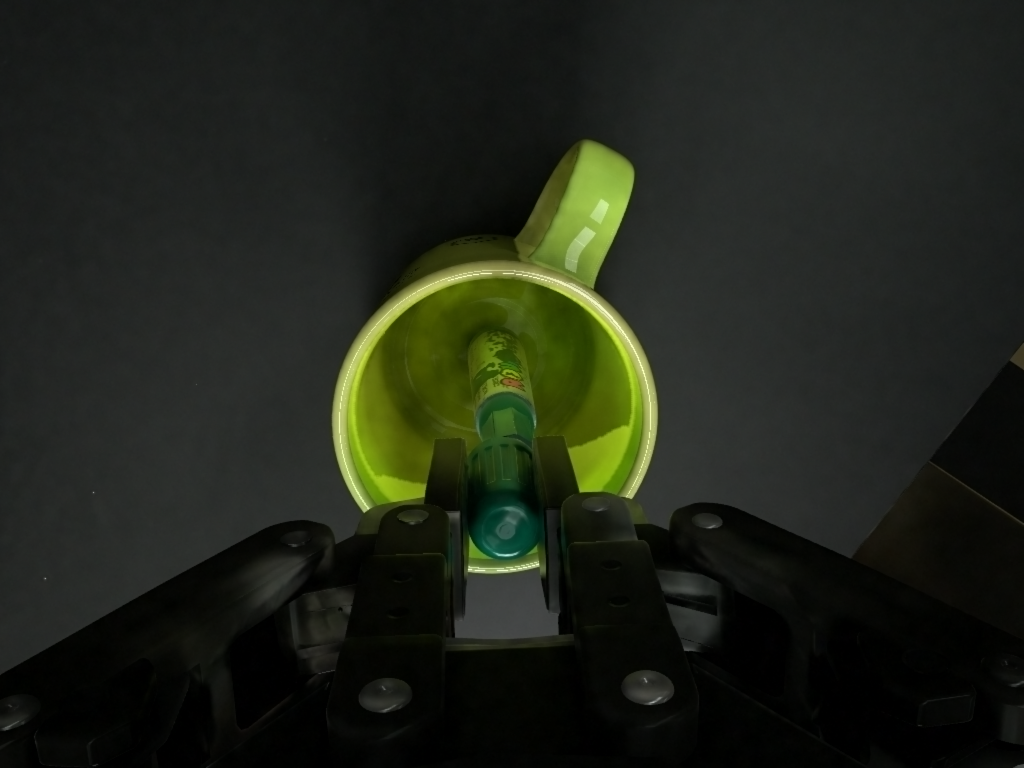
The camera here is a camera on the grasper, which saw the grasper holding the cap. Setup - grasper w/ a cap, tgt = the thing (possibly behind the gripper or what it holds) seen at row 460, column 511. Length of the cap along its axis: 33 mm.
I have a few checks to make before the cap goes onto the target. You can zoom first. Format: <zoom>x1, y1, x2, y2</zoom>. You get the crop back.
<zoom>400, 400, 550, 550</zoom>
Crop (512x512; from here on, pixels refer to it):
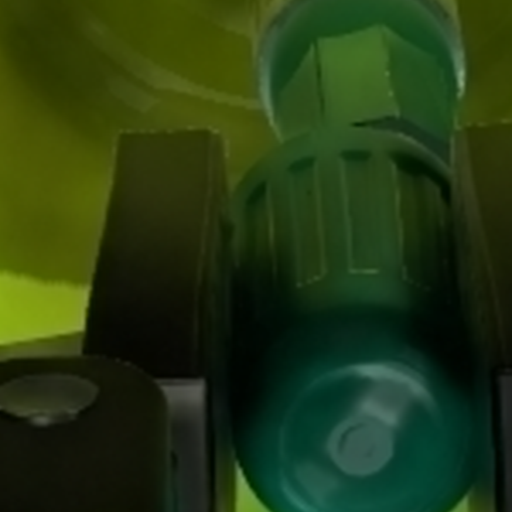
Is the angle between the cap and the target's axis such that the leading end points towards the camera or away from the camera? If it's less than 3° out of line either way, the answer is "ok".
ok
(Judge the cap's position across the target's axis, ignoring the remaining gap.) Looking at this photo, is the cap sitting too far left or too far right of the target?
It's sitting too far left.
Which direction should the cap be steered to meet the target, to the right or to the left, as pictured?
It should be steered to the right.
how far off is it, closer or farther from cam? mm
farther, 1.5 mm
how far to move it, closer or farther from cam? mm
closer, 1.5 mm
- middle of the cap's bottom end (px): (348, 245)
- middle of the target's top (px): (380, 205)
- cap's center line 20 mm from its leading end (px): (357, 356)
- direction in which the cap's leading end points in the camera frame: [-0.04, -0.24, 0.97]
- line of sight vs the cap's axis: 19.6°
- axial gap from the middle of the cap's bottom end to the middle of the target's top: 2.6 mm
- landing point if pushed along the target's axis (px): (346, 231)
